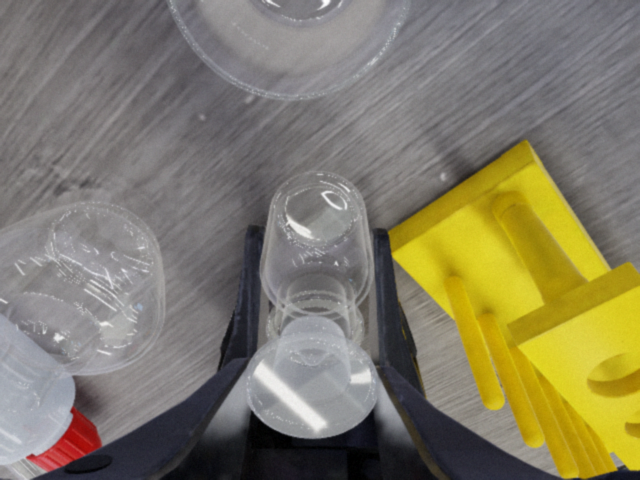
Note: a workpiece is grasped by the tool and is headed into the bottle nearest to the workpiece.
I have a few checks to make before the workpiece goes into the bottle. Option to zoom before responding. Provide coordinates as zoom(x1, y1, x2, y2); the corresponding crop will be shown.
zoom(210, 230, 390, 410)
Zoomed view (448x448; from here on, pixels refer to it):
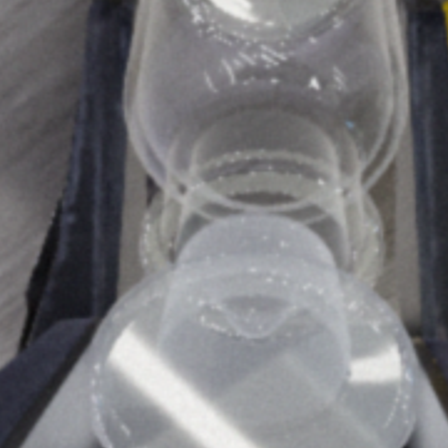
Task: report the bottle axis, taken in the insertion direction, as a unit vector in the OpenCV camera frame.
[0.01, -0.57, 0.82]
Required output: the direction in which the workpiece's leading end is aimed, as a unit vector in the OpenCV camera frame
[0.01, -0.43, 0.90]
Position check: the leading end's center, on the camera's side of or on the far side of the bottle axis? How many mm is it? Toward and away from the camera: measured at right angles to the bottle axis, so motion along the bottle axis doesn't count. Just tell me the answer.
camera's side, 0.4 mm
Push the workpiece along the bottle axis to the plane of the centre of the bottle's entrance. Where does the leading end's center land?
(256, 257)
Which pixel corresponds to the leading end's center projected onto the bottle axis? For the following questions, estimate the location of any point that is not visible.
(261, 281)
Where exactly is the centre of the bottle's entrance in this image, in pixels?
(261, 259)
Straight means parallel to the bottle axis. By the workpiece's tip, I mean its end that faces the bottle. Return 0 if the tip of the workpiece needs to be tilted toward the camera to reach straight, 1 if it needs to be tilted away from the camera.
0
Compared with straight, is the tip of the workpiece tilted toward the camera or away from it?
The tip is tilted 9.3° away from the camera.
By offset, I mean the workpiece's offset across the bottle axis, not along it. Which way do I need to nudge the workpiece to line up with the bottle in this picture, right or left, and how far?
Right, 0.7 mm
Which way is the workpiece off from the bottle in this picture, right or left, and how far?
Left, 0.7 mm
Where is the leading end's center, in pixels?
(256, 279)
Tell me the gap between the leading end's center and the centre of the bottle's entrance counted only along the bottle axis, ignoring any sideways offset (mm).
4.0 mm
